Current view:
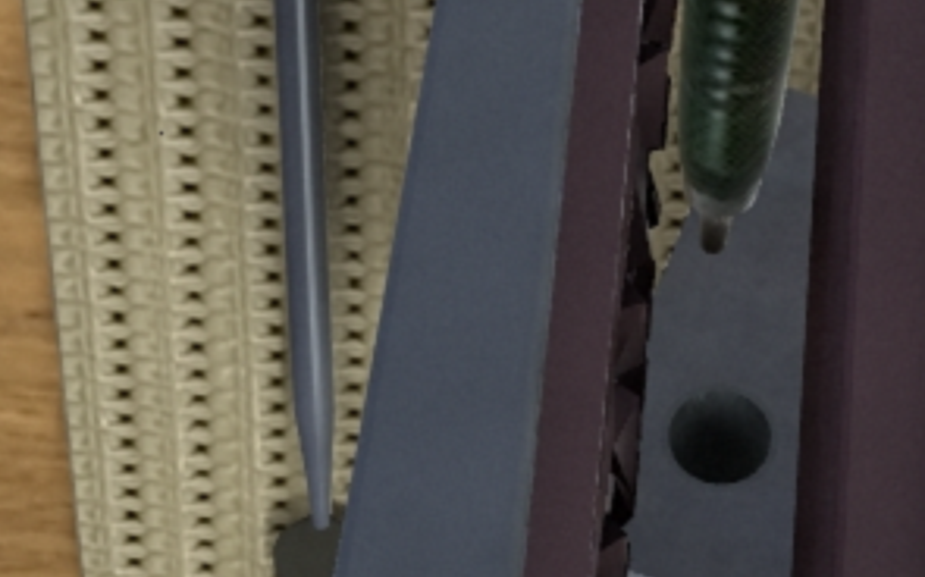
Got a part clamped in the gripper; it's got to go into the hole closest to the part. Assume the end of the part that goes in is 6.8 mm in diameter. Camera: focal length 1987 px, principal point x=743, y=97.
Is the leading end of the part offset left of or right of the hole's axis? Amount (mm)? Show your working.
Leading end at x=712, y=246, hole at x=719, y=436
Gap along the axis ≈ 34.0 mm
Pushed straight in, it lands at x=699, y=457
Its miss has a component of 18.5 px left
Scale that way ≈ 12.01 px/mm
Offset = 18.5 / 12.01 = 1.5 mm
Answer: 1.5 mm left
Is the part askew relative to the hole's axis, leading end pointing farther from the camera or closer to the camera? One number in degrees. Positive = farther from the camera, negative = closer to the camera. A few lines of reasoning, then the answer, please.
If it were straight, the part would be seen about 31° from end-on
It's seen about 30° from end-on
Its rear end leans 31 - 30 = 1° closer to the camera, so its leading end points farther from the camera
Answer: 1
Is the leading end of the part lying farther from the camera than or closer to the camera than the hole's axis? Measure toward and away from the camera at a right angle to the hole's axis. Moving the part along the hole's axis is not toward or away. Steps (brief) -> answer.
Leading end at x=712, y=246, hole at x=719, y=436
Gap along the axis ≈ 34.0 mm
Pushed straight in, it lands at x=699, y=457
Its miss has a component of 22.5 px closer to the camera
Scale that way ≈ 11.03 px/mm
Offset = 22.5 / 11.03 = 2.0 mm
Answer: closer
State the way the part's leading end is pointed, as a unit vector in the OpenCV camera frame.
[-0.06, 0.57, 0.82]
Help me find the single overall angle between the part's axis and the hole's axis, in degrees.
1
